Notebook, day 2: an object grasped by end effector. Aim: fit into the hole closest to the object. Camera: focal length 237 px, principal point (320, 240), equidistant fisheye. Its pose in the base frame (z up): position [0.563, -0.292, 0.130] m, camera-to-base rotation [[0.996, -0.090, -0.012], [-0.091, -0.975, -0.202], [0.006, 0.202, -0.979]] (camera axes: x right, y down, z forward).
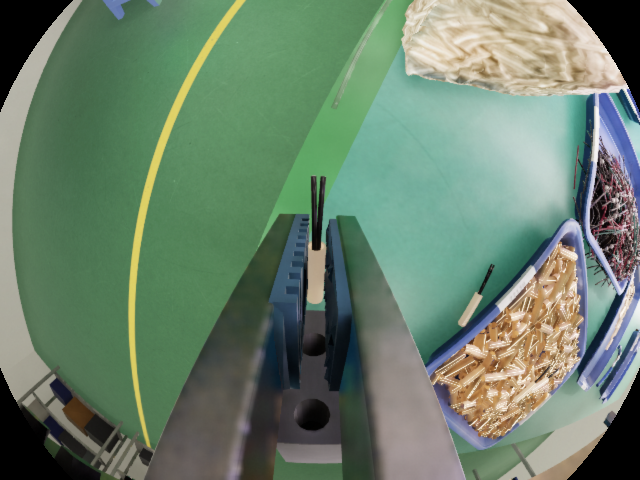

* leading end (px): (314, 300)
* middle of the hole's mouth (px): (313, 344)
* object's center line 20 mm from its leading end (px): (316, 254)
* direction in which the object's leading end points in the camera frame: [-0.03, 0.84, 0.54]
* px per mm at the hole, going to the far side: 2.0
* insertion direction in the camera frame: [-0.03, 0.88, 0.48]
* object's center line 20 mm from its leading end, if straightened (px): (315, 251)
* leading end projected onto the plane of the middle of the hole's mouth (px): (313, 335)

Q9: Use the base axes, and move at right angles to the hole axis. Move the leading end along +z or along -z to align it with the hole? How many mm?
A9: +z, 4.2 mm

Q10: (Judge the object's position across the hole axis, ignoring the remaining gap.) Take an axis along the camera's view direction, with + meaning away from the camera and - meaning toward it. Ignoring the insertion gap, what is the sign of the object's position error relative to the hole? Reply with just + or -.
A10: +

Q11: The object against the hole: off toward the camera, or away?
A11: away

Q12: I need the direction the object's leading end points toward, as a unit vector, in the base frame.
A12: [-0.12, -0.92, -0.36]

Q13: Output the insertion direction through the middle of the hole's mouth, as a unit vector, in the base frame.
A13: [-0.11, -0.95, -0.29]

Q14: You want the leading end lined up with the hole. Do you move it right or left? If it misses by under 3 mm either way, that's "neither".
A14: neither

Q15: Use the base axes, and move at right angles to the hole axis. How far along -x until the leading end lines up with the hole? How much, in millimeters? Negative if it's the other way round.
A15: +0.1

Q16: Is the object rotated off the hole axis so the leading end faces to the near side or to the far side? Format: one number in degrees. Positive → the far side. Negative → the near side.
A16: +5

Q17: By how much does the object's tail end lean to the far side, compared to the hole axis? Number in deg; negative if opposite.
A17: -5
